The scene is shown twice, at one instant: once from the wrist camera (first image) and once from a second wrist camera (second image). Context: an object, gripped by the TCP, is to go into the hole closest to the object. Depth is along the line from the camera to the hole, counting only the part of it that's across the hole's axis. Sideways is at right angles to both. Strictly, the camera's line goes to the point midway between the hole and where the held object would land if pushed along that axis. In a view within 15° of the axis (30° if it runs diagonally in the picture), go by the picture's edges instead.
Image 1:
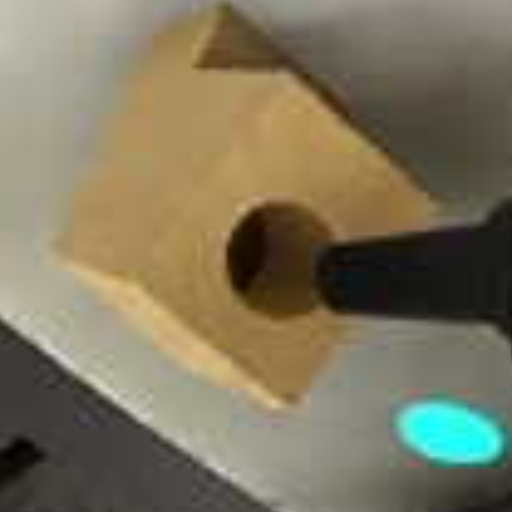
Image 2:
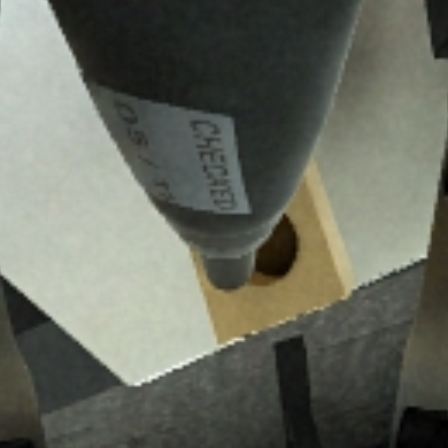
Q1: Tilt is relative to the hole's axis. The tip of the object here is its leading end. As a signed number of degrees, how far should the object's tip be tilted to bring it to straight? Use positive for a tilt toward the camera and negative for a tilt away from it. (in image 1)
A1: -23°

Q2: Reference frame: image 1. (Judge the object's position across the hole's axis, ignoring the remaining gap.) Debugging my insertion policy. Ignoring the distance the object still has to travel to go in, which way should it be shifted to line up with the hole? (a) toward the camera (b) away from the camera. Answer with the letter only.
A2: b

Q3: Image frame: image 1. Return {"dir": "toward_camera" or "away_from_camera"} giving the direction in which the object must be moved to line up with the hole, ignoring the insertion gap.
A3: {"dir": "away_from_camera"}

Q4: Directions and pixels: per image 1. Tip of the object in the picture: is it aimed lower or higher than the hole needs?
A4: lower

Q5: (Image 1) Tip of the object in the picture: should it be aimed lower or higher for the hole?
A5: higher

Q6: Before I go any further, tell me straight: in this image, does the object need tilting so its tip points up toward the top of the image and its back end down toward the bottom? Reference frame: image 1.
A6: Yes
